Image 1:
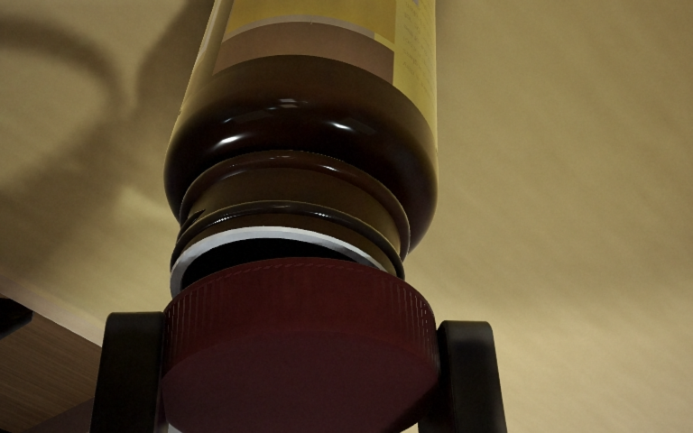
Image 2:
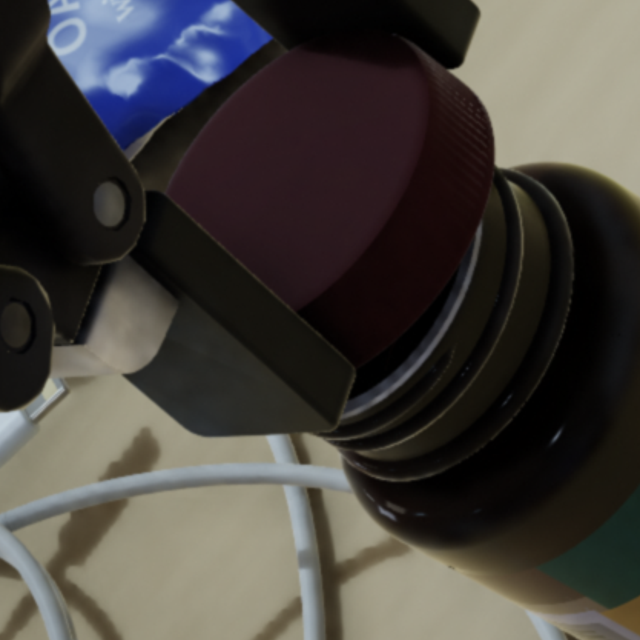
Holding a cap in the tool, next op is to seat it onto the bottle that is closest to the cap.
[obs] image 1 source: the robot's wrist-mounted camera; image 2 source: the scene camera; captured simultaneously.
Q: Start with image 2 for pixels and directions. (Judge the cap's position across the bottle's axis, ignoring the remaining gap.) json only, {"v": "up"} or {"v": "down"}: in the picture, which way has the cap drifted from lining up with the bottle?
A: {"v": "up"}
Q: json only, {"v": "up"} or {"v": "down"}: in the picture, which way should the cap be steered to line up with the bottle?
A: {"v": "down"}
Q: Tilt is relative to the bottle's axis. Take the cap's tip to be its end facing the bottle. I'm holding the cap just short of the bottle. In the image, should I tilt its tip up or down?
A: Up
